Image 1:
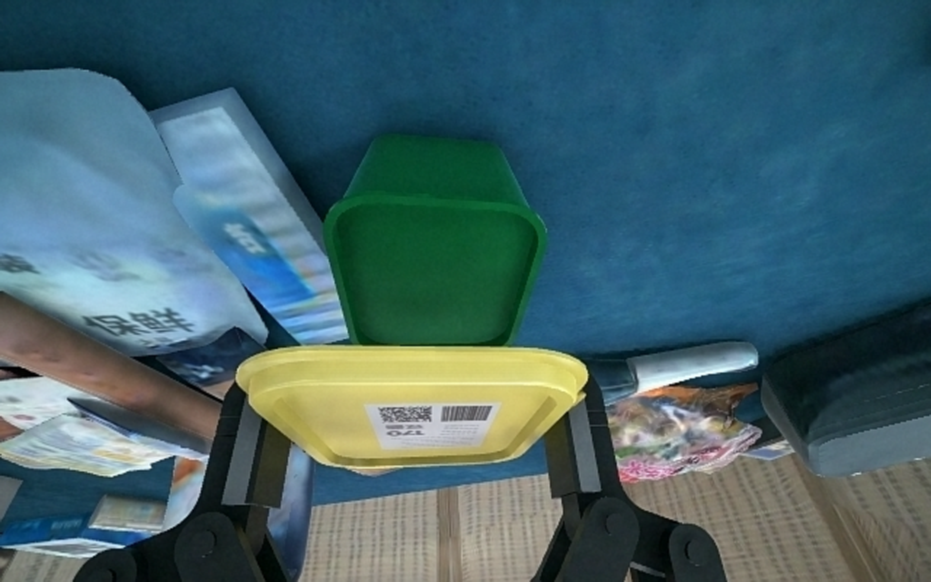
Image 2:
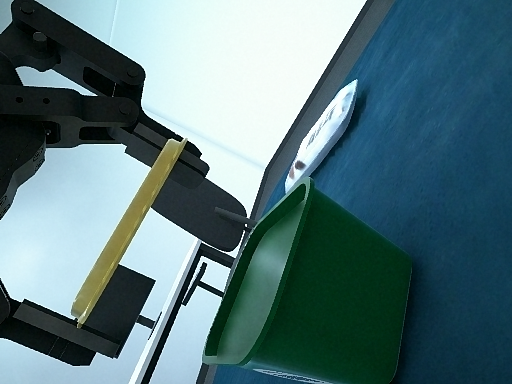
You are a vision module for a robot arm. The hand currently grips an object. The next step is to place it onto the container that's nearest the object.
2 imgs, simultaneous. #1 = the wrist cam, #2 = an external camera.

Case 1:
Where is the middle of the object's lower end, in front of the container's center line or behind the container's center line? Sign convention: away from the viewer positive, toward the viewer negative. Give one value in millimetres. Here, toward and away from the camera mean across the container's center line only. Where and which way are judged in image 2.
8

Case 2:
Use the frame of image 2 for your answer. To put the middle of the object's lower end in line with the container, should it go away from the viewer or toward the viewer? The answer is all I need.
toward
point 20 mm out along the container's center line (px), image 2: (207, 254)

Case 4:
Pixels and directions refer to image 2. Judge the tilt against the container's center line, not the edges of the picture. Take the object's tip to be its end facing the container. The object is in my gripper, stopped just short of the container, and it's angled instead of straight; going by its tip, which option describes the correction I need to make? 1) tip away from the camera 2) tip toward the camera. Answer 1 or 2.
2

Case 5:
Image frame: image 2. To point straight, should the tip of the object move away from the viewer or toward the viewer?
toward
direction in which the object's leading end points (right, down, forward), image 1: [-0.04, -0.85, 0.52]
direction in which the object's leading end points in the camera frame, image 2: [0.84, 0.49, 0.23]
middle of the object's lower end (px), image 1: (422, 416)
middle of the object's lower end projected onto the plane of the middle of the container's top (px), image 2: (241, 286)
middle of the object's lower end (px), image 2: (131, 236)
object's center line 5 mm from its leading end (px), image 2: (120, 231)
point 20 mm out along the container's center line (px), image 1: (435, 341)
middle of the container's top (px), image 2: (250, 274)
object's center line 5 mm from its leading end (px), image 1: (422, 434)
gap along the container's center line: 52 mm

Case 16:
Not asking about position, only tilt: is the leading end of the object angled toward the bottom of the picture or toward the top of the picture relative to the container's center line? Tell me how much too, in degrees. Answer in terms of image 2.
down, 3 degrees

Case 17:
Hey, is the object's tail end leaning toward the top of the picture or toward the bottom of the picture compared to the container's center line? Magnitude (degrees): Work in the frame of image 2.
up, 3 degrees
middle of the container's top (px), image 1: (436, 296)
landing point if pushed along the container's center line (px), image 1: (426, 279)
